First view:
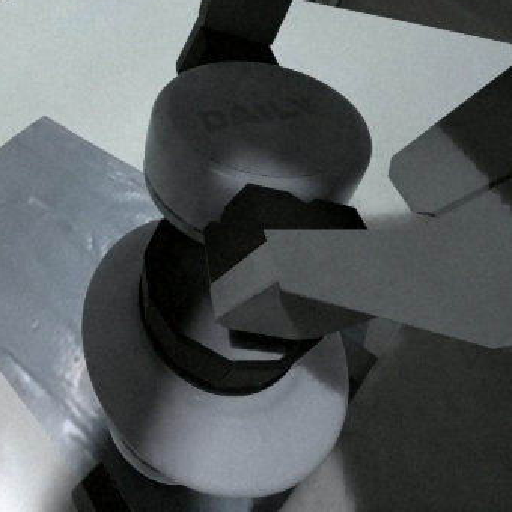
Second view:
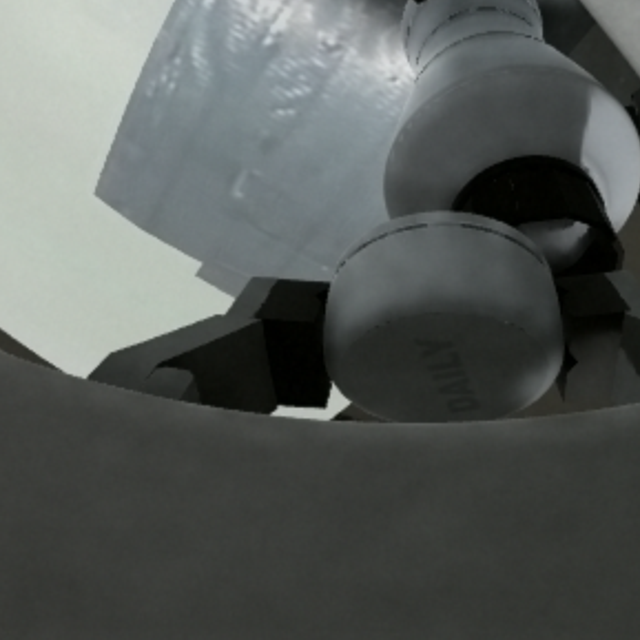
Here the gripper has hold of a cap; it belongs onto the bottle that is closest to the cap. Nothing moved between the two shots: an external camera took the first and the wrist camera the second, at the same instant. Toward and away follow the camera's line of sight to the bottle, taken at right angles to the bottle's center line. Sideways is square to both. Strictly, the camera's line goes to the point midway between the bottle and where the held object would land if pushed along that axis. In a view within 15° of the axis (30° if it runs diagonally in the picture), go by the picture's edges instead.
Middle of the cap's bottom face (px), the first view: (233, 175)
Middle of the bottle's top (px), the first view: (230, 271)
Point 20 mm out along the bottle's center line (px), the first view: (259, 217)
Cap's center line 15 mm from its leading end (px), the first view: (251, 125)
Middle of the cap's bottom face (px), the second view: (441, 295)
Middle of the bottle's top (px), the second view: (542, 279)
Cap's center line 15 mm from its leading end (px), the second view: (444, 360)
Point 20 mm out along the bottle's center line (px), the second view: (563, 358)
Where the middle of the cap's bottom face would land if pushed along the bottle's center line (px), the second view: (440, 273)
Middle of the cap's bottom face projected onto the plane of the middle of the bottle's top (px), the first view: (227, 190)

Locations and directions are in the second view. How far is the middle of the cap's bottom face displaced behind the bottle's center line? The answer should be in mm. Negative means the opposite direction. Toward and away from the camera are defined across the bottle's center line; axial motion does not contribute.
-6.3

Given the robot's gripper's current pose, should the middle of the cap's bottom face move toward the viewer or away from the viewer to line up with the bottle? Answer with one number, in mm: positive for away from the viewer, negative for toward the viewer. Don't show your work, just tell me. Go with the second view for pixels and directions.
6.3
